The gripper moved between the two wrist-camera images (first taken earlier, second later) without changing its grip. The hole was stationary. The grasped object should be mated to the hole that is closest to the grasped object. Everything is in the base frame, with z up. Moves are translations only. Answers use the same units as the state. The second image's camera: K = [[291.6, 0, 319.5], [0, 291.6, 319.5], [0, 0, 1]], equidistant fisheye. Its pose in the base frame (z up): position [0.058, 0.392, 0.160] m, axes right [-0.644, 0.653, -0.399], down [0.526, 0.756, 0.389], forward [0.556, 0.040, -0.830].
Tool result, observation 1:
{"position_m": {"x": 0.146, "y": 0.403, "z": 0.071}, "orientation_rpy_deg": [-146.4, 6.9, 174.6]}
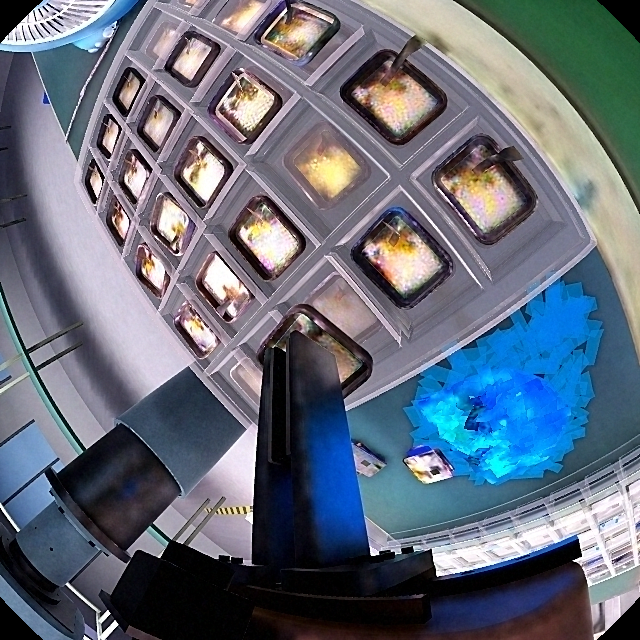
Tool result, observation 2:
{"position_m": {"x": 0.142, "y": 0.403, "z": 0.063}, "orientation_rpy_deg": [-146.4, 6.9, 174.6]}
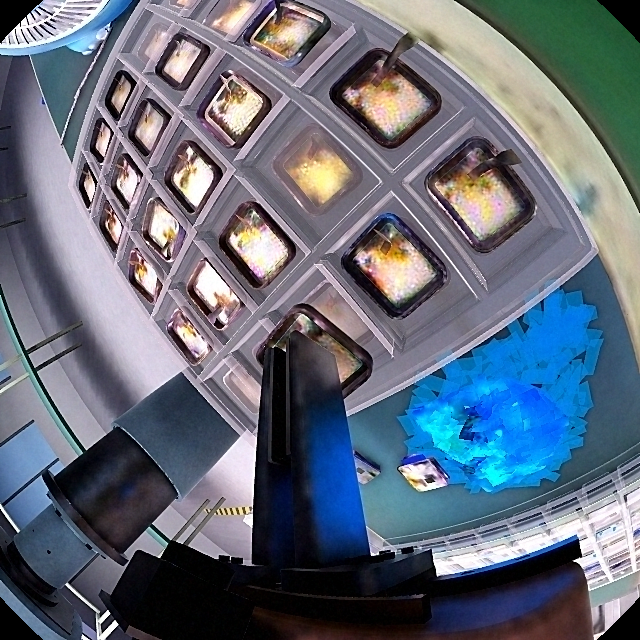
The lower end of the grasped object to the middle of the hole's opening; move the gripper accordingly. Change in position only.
{"x": 0.009, "y": -0.002, "z": -0.027}

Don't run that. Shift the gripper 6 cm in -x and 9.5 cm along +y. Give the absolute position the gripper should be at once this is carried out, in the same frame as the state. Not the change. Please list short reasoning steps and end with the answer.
Now at {"x": 0.142, "y": 0.403, "z": 0.063}
Move by {"x": -0.060, "y": 0.095, "z": 0.000}
x: 0.142 - 0.060 = 0.082
y: 0.403 + 0.095 = 0.498
z: 0.063 + 0.000 = 0.063
Answer: {"x": 0.082, "y": 0.498, "z": 0.063}
